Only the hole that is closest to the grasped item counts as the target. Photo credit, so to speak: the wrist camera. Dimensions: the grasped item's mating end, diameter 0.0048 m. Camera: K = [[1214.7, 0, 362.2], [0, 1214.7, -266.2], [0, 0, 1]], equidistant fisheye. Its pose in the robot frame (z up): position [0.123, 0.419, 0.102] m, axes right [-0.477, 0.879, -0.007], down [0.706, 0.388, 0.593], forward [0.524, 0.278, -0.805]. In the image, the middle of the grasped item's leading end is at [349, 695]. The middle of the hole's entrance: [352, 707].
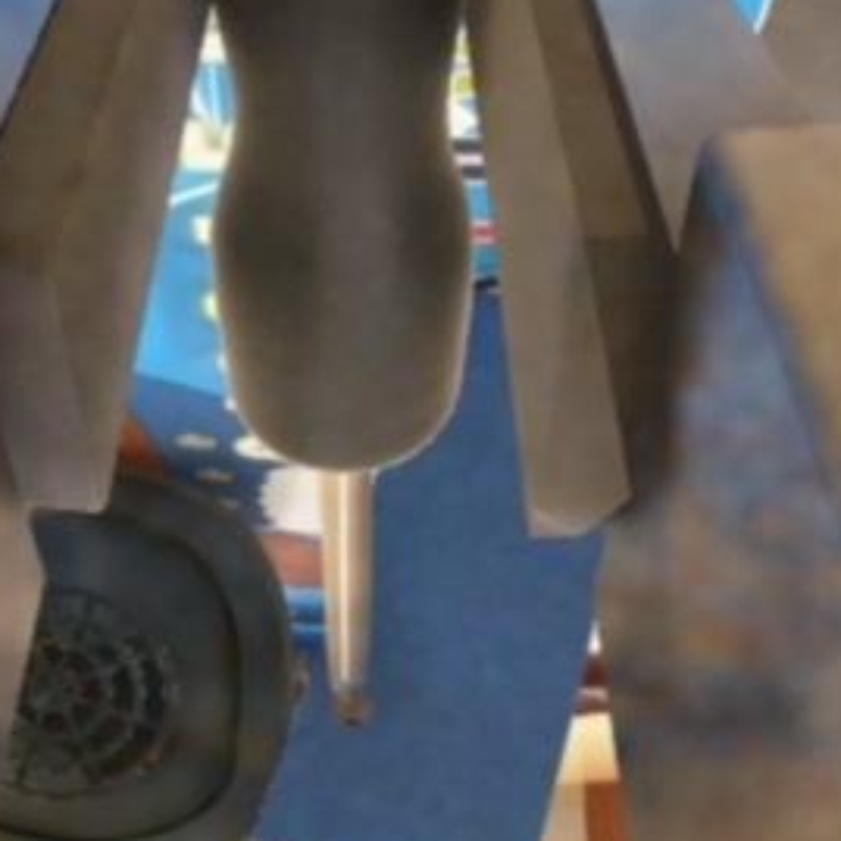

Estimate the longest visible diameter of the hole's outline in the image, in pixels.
38

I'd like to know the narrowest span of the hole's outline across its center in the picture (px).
33

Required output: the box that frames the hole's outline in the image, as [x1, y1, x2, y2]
[333, 691, 371, 724]

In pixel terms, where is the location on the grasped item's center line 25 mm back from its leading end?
[348, 622]

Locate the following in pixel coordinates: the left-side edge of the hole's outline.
[333, 707]

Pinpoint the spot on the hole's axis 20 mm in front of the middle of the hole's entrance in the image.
[353, 689]

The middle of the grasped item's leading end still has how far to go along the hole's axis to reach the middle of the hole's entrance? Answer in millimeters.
Hard to tell from nearly end-on: roughly 11 to 31 mm. A side view would help.

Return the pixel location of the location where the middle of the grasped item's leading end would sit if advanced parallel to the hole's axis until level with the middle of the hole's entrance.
[348, 717]

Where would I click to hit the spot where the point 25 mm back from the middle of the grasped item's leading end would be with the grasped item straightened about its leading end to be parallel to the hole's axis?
[350, 664]

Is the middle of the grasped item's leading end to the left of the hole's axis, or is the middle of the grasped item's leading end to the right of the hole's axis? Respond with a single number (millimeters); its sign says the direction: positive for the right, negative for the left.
-0.6

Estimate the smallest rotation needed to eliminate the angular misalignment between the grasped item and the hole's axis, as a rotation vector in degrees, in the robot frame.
[-6, 11, -1]

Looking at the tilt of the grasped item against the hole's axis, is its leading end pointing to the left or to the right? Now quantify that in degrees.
1 degree right

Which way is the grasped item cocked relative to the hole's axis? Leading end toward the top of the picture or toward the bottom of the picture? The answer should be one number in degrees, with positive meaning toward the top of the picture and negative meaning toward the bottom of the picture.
-12

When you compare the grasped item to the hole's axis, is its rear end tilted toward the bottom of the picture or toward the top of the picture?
Up

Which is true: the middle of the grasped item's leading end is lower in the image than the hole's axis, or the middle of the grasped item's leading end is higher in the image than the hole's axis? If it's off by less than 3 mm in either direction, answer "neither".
neither

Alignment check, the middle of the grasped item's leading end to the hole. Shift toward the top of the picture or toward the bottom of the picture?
Up

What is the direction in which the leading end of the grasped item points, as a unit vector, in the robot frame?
[0.86, 0.46, 0.21]

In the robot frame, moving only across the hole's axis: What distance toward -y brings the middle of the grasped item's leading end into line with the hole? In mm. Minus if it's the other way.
-0.5
